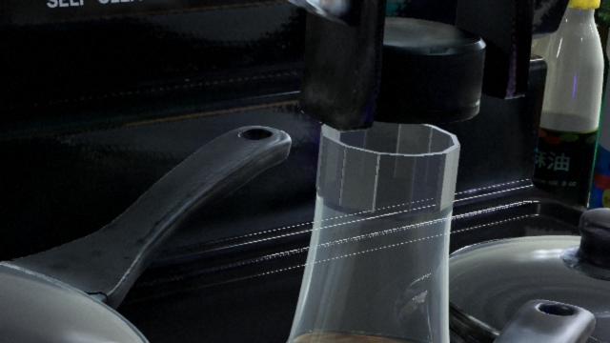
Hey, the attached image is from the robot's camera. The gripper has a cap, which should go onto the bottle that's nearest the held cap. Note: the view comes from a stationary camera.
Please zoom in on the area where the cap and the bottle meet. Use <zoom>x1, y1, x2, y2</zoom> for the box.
<zoom>270, 0, 540, 270</zoom>
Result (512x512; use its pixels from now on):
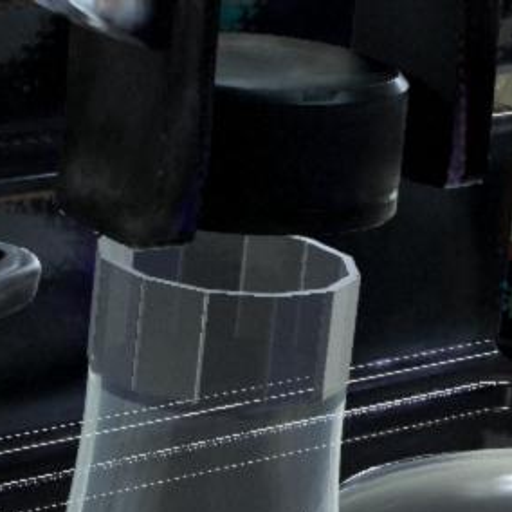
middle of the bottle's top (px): (228, 257)
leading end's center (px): (240, 206)
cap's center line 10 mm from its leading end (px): (247, 131)
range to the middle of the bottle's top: 42.0 cm
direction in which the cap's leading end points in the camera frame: [-0.07, 0.95, 0.29]
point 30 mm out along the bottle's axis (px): (252, 31)
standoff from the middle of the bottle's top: 6 mm
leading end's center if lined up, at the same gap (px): (233, 214)
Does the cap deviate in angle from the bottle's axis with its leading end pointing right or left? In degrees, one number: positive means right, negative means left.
1
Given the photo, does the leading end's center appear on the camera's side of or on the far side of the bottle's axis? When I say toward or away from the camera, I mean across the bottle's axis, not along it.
far side
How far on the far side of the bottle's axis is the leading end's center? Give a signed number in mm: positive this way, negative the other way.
4
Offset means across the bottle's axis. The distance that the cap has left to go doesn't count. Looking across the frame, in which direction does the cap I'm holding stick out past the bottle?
To the right.
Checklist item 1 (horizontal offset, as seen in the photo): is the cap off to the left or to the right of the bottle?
Right
